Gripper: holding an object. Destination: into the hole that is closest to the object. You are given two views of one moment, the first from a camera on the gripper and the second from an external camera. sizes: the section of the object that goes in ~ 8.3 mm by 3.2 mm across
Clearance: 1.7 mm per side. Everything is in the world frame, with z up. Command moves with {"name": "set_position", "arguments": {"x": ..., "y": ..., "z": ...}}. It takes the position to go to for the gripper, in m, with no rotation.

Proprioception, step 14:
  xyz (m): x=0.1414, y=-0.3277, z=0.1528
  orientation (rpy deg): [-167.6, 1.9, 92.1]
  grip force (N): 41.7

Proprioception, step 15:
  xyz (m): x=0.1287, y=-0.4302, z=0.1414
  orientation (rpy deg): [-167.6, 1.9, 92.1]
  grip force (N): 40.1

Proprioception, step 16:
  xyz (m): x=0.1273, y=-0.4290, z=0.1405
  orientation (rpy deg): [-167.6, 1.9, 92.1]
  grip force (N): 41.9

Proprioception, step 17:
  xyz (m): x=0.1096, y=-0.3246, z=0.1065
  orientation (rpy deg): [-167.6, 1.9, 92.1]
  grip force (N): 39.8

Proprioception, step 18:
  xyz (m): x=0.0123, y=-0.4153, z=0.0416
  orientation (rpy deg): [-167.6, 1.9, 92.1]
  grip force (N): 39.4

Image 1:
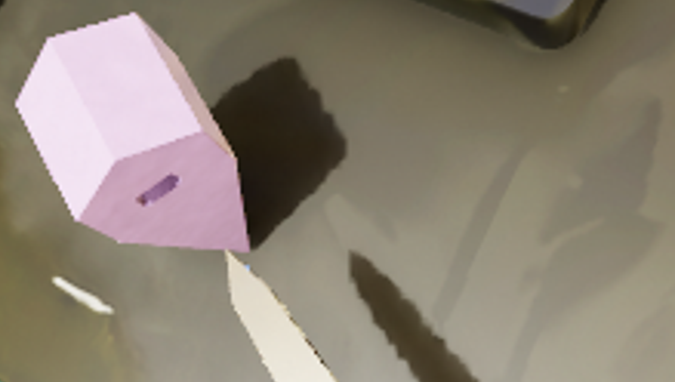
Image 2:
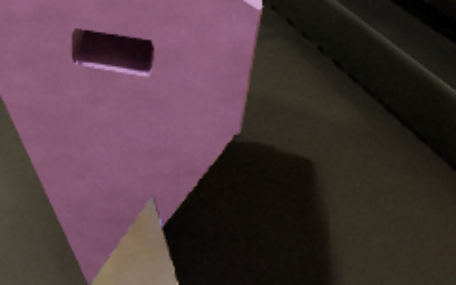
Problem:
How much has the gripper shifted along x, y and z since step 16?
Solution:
x=-0.1150, y=0.0137, z=-0.0989
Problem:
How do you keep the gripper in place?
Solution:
{"name": "set_position", "arguments": {"x": 0.0123, "y": -0.4153, "z": 0.0416}}
